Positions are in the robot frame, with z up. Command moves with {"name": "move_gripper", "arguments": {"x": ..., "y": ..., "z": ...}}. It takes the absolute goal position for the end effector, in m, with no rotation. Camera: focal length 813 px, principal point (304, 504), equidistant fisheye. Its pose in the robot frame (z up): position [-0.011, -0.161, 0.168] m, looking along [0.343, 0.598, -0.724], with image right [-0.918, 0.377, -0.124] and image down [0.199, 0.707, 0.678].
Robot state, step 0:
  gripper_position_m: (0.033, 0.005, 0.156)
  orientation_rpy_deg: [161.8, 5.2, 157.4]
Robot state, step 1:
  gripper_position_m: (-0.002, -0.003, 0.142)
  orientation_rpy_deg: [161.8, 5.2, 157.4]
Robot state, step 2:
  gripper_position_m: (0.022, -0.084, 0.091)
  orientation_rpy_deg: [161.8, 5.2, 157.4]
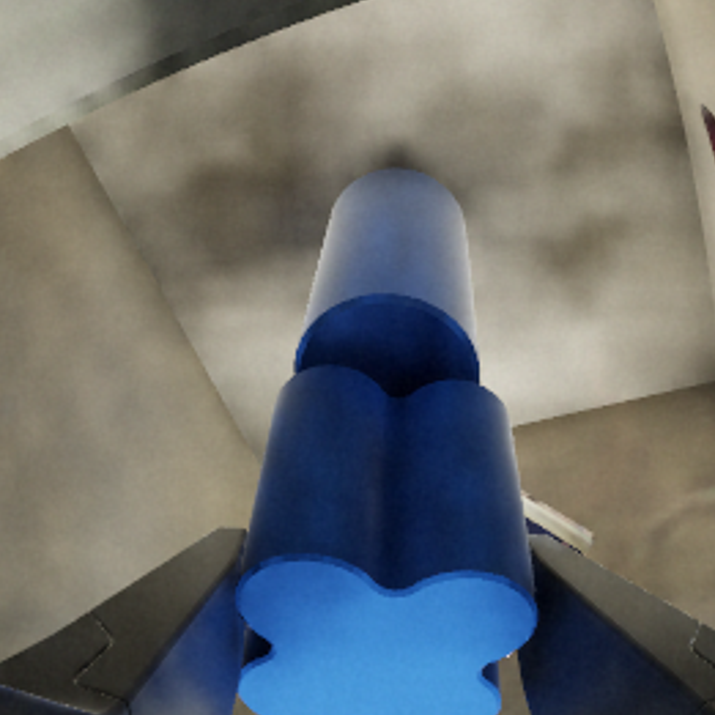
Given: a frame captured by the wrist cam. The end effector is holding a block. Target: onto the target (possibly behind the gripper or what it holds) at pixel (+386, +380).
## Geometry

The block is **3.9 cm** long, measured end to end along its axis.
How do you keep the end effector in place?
{"name": "move_gripper", "arguments": {"x": 0.022, "y": -0.084, "z": 0.091}}

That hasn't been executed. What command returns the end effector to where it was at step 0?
{"name": "move_gripper", "arguments": {"x": 0.033, "y": 0.005, "z": 0.156}}

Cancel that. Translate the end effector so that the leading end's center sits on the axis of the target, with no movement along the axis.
{"name": "move_gripper", "arguments": {"x": 0.018, "y": -0.097, "z": 0.091}}
